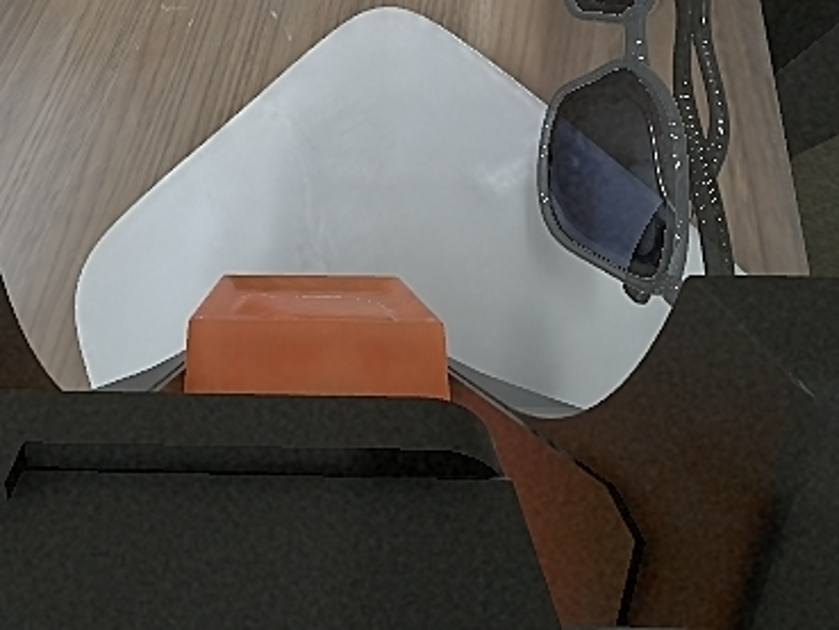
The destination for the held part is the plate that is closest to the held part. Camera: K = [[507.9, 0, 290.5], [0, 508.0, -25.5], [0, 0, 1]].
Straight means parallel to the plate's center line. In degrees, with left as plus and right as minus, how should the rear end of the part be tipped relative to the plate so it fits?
+16°
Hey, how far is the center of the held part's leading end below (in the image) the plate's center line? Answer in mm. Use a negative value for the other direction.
13.1
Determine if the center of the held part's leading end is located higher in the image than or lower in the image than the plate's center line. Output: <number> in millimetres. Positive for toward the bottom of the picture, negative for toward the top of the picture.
13.1
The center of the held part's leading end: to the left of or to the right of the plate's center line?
left
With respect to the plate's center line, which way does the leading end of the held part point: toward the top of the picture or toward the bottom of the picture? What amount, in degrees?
up, 12°
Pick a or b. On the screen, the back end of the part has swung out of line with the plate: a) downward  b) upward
a
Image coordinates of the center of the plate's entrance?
(381, 324)
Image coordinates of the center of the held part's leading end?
(311, 381)
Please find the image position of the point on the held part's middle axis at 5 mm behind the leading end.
(311, 388)
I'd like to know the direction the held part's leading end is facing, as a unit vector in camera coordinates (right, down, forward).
[0.02, 0.37, 0.93]
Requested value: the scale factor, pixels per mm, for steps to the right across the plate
2.7
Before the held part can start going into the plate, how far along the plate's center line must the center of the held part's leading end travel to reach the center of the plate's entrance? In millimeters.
Unclear when looking along the axis: probably 27 to 51 mm. A look from the side would help.
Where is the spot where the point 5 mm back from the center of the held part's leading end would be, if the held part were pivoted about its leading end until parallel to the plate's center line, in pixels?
(306, 383)
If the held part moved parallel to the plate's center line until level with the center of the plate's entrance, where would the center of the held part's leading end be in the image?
(344, 368)
